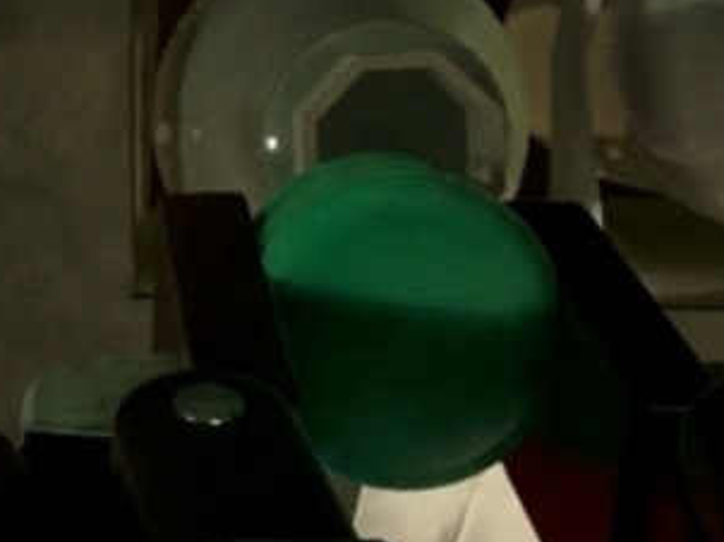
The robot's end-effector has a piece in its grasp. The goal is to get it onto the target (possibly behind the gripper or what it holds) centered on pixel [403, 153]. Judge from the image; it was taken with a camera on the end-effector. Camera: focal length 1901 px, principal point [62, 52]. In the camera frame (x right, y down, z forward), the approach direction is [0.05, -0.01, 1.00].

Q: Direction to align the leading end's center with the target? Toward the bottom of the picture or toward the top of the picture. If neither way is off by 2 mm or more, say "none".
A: up
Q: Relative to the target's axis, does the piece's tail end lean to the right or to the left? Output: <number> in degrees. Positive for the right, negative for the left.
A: 4
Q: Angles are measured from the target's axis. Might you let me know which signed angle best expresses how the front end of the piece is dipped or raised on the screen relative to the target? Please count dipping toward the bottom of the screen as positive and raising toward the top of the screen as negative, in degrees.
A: -3°
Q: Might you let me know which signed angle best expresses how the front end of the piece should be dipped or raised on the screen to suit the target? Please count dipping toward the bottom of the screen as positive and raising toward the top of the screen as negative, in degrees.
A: +3°
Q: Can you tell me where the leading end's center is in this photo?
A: [374, 297]
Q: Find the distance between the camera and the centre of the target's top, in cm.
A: 18.4 cm
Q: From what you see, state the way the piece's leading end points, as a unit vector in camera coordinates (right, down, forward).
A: [-0.01, -0.06, 1.00]
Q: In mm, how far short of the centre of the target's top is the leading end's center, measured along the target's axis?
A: Can't tell exactly when looking along the axis: probably 3 to 22 mm. A side view would help.
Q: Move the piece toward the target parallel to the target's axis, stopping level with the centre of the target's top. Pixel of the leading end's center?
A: [353, 273]
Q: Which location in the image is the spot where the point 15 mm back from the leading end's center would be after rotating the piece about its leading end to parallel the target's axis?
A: [396, 324]
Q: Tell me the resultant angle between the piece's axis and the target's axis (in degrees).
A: 4°
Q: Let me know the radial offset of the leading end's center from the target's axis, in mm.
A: 12.3 mm
